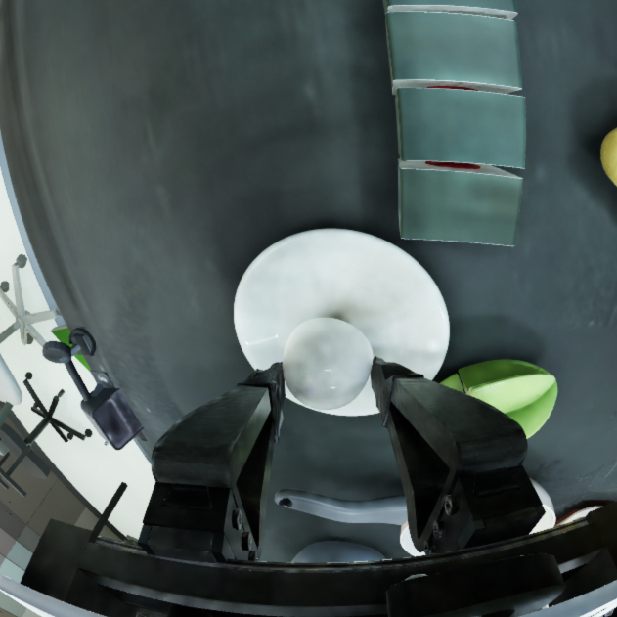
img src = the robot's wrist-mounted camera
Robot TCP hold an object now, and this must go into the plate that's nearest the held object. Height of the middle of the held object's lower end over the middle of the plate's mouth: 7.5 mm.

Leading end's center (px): [329, 353]
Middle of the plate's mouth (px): [335, 338]
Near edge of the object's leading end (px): [339, 318]
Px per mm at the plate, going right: 2.2
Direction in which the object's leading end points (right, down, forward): [0.22, -0.56, 0.80]
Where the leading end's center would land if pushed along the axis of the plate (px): [332, 344]

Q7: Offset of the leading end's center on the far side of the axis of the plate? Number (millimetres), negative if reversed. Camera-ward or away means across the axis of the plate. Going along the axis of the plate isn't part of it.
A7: 3

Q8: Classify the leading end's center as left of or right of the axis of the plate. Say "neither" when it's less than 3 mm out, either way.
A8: neither
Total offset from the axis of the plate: 4 mm
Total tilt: 1°
